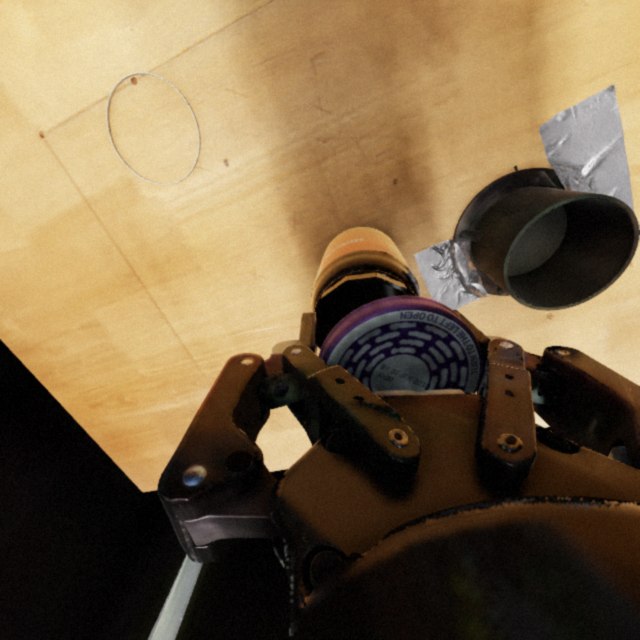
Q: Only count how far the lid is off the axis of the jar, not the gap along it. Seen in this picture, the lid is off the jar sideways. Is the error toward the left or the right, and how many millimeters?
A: Toward the right, 10.3 mm
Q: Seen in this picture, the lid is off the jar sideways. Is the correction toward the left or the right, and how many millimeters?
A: Toward the left, 10.3 mm
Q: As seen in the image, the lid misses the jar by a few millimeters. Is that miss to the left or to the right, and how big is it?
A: To the right, 10.3 mm
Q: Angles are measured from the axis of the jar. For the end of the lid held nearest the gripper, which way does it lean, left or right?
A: right
